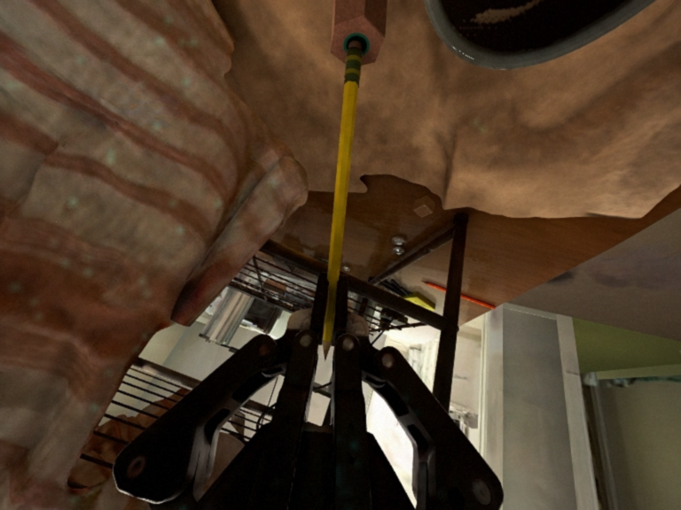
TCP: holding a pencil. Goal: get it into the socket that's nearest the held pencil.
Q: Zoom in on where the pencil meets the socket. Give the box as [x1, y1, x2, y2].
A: [310, 0, 410, 100]
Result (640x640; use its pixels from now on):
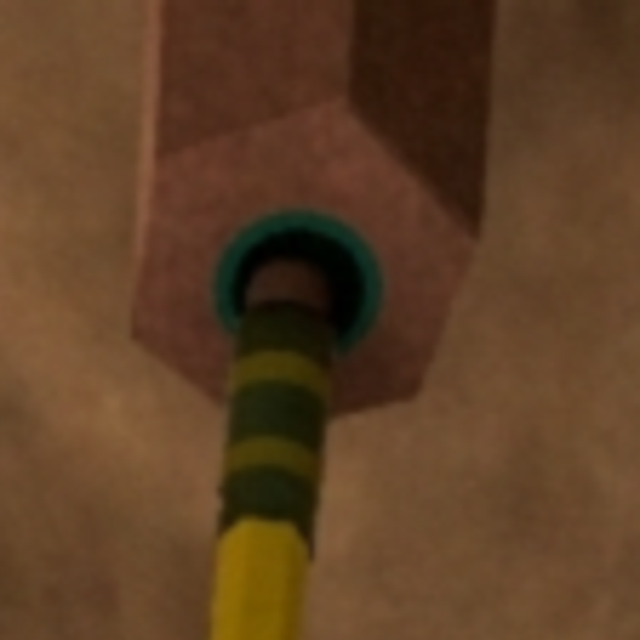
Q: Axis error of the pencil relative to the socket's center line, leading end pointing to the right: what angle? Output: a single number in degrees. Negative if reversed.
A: +3
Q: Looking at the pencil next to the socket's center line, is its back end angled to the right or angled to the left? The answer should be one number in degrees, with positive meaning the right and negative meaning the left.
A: -3
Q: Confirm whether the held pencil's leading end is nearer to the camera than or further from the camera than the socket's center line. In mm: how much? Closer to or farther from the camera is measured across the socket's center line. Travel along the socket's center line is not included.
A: Nearer, 1.5 mm
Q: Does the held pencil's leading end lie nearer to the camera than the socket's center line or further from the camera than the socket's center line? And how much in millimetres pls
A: Nearer, 1.5 mm
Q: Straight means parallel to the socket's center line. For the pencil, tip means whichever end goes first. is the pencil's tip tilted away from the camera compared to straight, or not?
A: no
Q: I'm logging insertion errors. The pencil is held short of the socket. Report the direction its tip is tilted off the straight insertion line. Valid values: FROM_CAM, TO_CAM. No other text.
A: TO_CAM
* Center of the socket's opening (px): [297, 294]
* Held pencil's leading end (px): [290, 280]
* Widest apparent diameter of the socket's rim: 136 px
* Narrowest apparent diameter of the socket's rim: 125 px
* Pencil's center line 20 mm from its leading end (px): [261, 580]
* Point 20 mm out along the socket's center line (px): [282, 563]
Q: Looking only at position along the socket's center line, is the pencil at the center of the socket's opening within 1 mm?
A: Yes
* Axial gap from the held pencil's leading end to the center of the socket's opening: 0.4 mm
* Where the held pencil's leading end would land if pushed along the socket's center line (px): [290, 275]
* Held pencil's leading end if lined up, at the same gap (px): [297, 298]
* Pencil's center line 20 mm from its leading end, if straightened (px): [275, 553]
